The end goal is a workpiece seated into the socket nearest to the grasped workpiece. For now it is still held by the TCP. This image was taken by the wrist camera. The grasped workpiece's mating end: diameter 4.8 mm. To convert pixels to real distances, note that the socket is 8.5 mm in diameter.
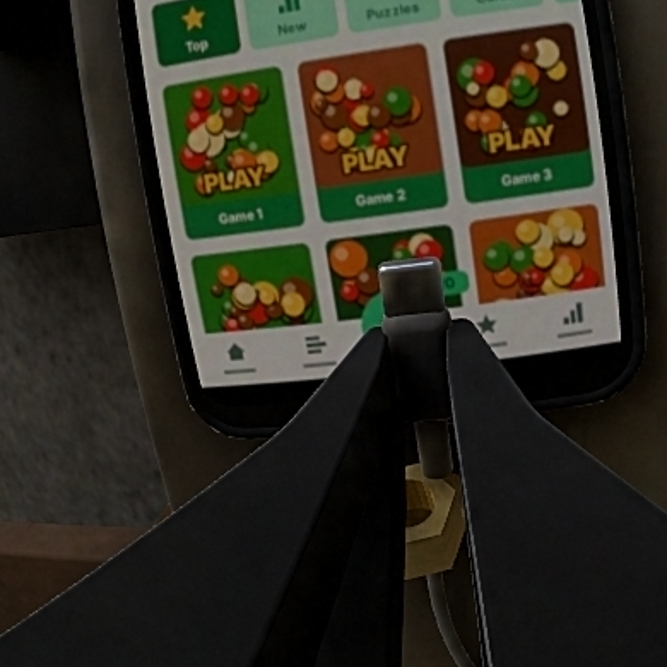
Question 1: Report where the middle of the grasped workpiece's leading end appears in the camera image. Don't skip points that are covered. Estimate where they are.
(437, 468)
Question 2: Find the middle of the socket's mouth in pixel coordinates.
(407, 503)
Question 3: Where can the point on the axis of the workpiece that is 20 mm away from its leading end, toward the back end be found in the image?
(423, 367)
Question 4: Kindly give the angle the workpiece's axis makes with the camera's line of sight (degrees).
45
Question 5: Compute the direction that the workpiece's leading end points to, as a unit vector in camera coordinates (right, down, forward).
[0.14, 0.92, 0.37]
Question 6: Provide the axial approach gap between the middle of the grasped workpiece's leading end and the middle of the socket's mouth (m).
0.002
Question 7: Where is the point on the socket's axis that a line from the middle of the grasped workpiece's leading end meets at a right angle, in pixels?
(404, 496)
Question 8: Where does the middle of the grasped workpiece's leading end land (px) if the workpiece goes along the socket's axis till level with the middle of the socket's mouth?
(438, 475)
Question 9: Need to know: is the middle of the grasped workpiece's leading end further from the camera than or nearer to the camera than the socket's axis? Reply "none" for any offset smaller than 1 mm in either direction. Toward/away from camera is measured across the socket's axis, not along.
further
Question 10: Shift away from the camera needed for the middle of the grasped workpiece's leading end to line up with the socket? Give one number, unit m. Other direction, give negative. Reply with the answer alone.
-0.003
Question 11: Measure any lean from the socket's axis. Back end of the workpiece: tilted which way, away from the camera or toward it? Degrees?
Away from the camera, 14°
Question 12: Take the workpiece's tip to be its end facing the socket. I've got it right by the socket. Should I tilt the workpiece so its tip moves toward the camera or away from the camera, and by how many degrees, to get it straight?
Tip away from the camera, 14°
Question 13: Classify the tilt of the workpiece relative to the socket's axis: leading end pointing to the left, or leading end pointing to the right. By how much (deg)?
5° left
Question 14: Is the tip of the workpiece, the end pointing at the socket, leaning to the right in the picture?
No
